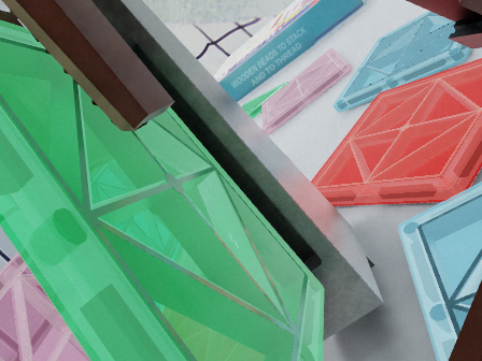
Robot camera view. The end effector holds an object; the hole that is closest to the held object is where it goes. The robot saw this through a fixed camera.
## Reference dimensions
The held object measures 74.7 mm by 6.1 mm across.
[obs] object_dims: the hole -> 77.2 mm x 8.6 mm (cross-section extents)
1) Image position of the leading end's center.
[212, 173]
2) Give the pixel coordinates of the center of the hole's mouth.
[208, 152]
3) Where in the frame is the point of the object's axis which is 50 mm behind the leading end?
[134, 205]
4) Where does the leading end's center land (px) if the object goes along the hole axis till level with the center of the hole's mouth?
[214, 171]
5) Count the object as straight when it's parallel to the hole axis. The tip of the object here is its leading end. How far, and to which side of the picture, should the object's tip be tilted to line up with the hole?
2.7° to the left
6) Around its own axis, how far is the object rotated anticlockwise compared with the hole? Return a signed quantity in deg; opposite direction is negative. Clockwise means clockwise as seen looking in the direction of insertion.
1.3
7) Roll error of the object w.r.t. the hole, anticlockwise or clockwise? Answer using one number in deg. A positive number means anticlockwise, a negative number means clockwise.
1.3
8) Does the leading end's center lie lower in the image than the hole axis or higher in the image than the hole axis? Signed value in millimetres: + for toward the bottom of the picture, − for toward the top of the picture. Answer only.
5.0
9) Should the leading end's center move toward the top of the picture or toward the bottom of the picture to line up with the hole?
up
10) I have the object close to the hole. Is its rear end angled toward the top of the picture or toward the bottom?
Top
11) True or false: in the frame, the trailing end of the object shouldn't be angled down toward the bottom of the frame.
False
